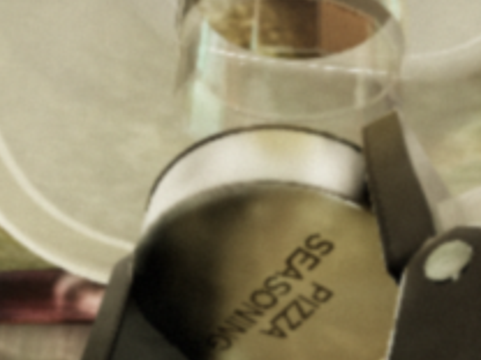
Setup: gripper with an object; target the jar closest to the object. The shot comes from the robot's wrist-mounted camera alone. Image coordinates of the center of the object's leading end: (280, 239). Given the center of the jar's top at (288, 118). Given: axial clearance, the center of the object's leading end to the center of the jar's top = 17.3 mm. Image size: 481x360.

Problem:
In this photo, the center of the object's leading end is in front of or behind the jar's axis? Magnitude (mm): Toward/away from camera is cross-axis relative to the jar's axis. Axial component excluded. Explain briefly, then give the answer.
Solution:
Leading end at (280, 239), jar at (288, 118)
Gap along the axis ≈ 17.3 mm
Pushed straight on, it lands at (283, 148)
Its miss has a component of 30.0 px away from the viewer
Scale that way ≈ 3.04 px/mm
Offset = 30.0 / 3.04 = 9.9 mm
Answer: behind, 9.9 mm
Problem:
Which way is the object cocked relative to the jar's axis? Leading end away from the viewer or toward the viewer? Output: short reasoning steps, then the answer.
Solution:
If it were straight, the object would be seen about 68° from end-on
It's seen about 40° from end-on
Its tail end leans 68 - 40 = 28° toward the viewer, so its leading end points away from the viewer
Answer: away
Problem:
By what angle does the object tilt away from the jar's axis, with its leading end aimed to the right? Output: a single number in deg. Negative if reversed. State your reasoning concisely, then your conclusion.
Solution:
Leading end at (280, 239)
10 mm back along its center line: (277, 280)
If it were straight, that would be at (278, 297)
The difference has a component of 1.0 px to the left
At about 6.49 px/mm, that's 1.0 / 6.49 = 0.2 mm
Its tail end leans asin(0.2 / 10) = 1° that way, so its leading end points to the right
Answer: 1
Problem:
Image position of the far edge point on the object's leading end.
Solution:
(276, 331)
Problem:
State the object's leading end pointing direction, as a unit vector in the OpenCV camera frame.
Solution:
[-0.06, -0.43, 0.90]
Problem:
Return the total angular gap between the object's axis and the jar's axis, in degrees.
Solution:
28°
